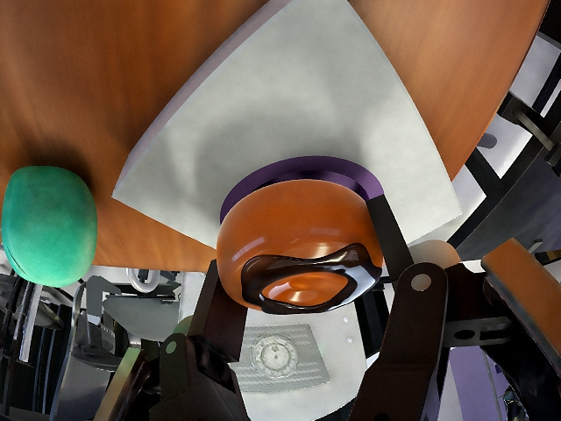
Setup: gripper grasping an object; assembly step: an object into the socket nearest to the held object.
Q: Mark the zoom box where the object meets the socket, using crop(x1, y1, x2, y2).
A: crop(180, 70, 450, 340)
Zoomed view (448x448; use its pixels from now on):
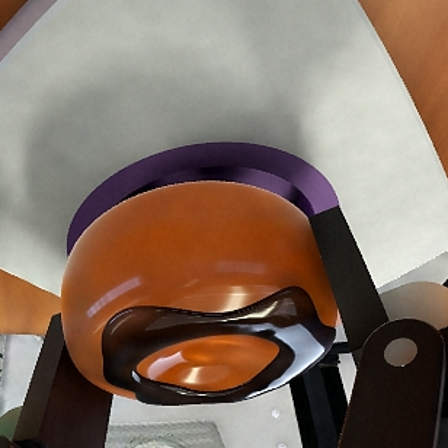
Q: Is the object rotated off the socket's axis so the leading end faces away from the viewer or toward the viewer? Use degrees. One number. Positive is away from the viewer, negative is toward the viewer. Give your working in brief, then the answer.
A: Leading end at (193,266)
20 mm back along its center line: (204,342)
If it were straight, that would be at (204,342)
The difference has a component of 0.4 px toward the viewer
At about 2.04 px/mm, that's 0.4 / 2.04 = 0.2 mm
Its back end leans asin(0.2 / 20) = 1° that way, so its leading end points away from the viewer
Final answer: 1
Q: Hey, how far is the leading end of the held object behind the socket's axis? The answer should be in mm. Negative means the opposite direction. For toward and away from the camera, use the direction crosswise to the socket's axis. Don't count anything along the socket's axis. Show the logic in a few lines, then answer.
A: Leading end at (193,266), socket at (207,250)
Gap along the axis ≈ 13.5 mm
Pushed straight in, it lands at (187,223)
Its miss has a component of 29.6 px toward the viewer
Scale that way ≈ 2.37 px/mm
Offset = 29.6 / 2.37 = 12.5 mm
Final answer: -12.5
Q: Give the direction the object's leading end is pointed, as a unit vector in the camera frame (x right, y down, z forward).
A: [-0.08, -0.76, 0.65]
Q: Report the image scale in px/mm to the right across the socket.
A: 3.6
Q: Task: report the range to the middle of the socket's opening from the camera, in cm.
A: 12.9 cm
